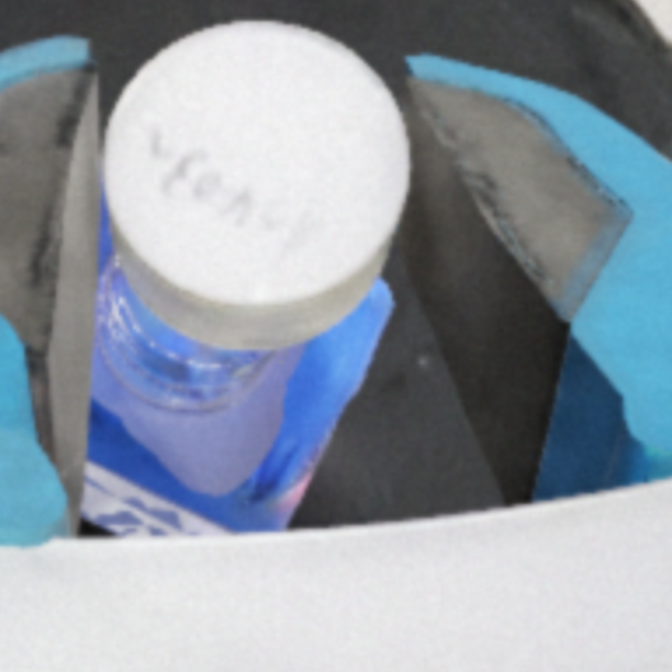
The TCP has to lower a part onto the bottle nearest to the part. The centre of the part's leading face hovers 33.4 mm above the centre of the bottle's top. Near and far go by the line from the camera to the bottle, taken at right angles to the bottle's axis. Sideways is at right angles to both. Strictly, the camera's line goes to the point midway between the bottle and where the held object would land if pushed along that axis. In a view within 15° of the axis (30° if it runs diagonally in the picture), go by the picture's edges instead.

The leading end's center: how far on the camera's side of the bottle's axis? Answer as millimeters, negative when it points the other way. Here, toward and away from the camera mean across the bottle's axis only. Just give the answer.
0
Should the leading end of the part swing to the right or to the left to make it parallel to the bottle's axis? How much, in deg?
8 degrees left
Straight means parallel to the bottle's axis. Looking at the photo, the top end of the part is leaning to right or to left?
left
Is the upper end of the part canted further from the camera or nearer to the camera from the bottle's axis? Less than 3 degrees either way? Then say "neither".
nearer
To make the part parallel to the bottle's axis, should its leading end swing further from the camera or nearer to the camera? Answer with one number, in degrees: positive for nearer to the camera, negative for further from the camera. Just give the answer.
7
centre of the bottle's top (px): [211, 277]
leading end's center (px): [252, 213]
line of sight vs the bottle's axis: 19 degrees
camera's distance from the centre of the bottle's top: 18.9 cm
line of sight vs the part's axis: 18 degrees
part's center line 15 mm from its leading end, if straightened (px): [275, 175]
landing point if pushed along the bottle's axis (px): [211, 276]
